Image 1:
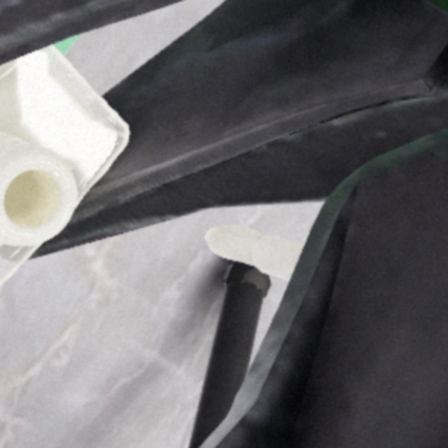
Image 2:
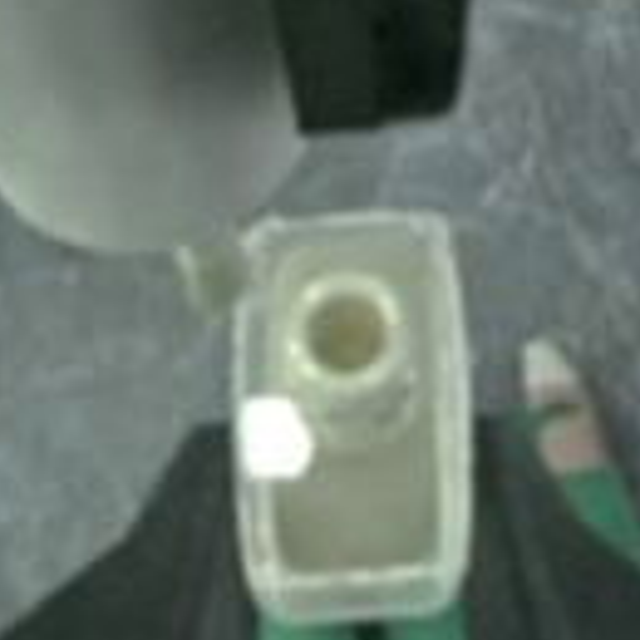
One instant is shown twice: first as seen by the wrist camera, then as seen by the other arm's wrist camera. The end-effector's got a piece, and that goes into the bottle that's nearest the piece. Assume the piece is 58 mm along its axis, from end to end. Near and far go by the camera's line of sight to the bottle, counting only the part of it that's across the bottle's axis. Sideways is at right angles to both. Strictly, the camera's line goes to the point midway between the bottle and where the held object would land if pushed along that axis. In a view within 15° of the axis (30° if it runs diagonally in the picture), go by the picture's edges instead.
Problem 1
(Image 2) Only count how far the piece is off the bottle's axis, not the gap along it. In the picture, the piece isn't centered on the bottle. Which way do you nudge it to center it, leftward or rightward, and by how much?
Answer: Rightward, 8 mm

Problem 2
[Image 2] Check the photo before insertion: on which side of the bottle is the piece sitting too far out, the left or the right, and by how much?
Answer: The left, 8 mm

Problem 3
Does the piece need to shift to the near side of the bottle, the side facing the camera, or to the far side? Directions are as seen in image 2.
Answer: far

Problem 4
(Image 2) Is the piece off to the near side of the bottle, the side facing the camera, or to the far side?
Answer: near

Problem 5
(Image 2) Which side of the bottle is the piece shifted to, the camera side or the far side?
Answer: The camera side, 5 mm.

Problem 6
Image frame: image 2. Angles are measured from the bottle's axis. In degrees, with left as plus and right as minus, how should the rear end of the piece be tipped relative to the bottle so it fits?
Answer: -1.5°

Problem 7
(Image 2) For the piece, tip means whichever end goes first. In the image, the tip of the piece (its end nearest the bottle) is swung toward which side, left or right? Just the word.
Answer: right

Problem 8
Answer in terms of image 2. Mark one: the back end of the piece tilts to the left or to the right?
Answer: left
